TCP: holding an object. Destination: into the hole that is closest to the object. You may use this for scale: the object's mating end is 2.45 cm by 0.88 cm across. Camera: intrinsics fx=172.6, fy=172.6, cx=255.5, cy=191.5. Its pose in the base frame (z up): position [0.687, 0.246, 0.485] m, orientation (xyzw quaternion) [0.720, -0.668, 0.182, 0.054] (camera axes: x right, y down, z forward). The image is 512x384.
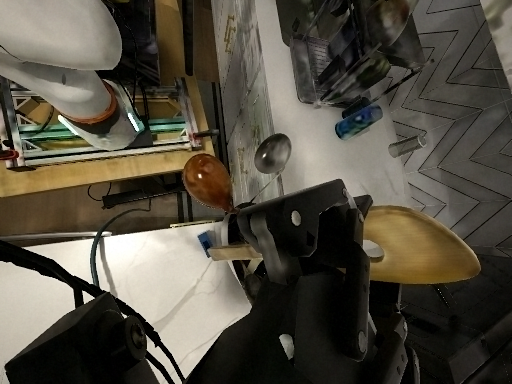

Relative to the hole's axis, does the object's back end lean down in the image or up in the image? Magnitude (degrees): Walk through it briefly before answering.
Leading end at (211,253)
50 mm back along its center line: (225,252)
If it were straight, that would be at (214,259)
The difference has a component of 5.4 px up in the image
At about 0.67 px/mm, that's 5.4 / 0.67 = 8.1 mm
Its back end leans asin(8.1 / 50) = 9° that way, so its leading end points down in the image
Answer: Up, 9 degrees
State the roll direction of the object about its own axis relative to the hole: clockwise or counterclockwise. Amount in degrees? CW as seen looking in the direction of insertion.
Counterclockwise, 4 degrees
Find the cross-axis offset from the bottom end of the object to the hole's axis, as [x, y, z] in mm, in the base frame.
[0.2, 0.1, 0.0]
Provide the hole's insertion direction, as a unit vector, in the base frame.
[0.00, 0.00, -1.00]
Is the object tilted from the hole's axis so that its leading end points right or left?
Left
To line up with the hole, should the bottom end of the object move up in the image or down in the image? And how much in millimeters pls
Hard to tell from this view: somewhere between 3.0 mm up and 7.0 mm down. I'd look again from closer, or from another side.
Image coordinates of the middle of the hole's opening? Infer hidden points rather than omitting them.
(207,246)
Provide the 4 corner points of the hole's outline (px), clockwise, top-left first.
(202,242), (207,240), (212,250), (207,252)
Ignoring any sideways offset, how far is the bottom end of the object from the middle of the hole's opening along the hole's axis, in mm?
Hard to tell when looking along the axis: roughly 77 to 122 mm. A side view would help.
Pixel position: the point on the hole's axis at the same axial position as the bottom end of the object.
(211,253)
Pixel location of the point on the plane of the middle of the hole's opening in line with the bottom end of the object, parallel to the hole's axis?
(207,246)
